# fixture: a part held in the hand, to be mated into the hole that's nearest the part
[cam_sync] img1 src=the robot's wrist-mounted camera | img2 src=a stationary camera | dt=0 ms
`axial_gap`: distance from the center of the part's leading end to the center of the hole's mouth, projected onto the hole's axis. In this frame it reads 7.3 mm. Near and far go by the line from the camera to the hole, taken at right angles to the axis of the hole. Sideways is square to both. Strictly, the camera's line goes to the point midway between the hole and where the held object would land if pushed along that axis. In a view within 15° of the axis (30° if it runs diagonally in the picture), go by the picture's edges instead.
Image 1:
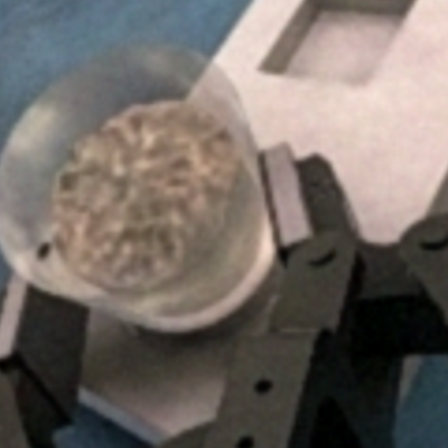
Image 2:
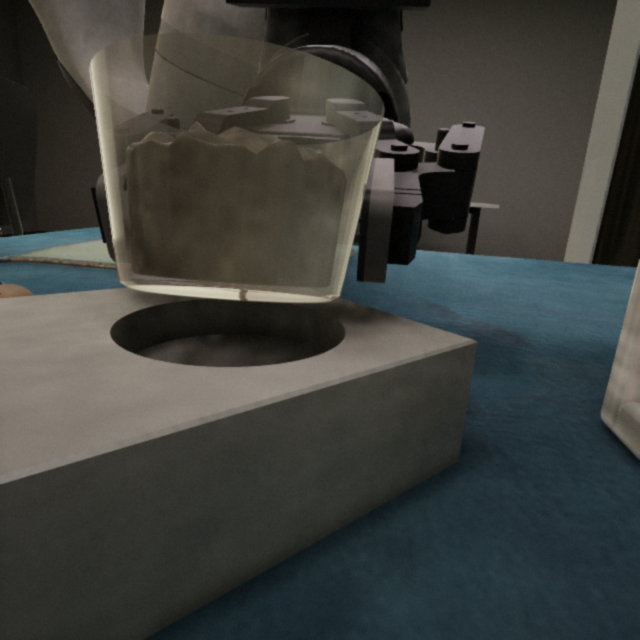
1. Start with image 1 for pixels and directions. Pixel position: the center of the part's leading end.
[187, 237]

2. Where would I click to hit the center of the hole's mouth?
[200, 253]

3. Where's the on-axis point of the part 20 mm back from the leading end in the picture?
[152, 202]

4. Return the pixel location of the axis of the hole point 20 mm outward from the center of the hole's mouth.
[164, 207]

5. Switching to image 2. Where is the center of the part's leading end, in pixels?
[233, 293]

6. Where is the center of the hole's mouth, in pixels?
[233, 324]

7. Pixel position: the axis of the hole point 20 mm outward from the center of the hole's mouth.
[233, 235]

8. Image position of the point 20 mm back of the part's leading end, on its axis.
[239, 202]

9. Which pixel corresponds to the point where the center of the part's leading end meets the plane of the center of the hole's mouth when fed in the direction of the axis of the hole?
[233, 324]

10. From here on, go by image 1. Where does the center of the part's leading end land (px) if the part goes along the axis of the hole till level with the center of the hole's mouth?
[199, 253]

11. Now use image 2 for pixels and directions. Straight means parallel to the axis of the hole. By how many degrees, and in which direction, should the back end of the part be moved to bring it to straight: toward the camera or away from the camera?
10°, toward the camera

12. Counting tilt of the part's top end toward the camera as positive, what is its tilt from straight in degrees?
-10°

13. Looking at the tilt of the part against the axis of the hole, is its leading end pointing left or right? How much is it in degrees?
3 deg left

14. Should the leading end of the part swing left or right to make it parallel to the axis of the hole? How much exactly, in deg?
3 deg right
